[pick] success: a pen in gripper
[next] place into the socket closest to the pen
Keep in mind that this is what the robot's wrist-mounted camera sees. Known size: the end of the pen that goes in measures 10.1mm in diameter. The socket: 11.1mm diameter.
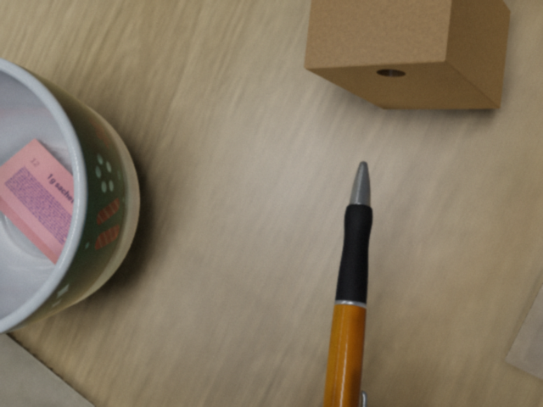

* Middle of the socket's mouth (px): (391, 73)
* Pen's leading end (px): (363, 162)
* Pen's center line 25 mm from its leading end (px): (357, 227)
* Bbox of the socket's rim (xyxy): [376, 69, 405, 76]
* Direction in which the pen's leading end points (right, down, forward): [0.13, -0.95, 0.29]
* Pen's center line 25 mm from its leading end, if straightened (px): (356, 229)
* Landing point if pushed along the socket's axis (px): (374, 65)

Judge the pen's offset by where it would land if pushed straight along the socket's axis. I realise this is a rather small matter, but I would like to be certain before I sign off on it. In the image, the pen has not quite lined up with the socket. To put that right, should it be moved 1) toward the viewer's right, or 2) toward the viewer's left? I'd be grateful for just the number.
1

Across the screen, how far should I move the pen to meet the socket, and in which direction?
6 mm to the right

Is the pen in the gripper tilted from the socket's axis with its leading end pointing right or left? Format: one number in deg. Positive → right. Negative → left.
-1.2

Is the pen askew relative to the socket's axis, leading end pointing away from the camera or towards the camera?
Away

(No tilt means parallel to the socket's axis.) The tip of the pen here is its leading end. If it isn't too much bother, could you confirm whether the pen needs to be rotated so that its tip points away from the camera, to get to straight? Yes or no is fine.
No

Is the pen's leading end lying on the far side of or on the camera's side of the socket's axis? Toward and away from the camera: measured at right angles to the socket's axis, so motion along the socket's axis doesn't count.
Camera's side

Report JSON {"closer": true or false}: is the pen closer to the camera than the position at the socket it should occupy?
{"closer": true}
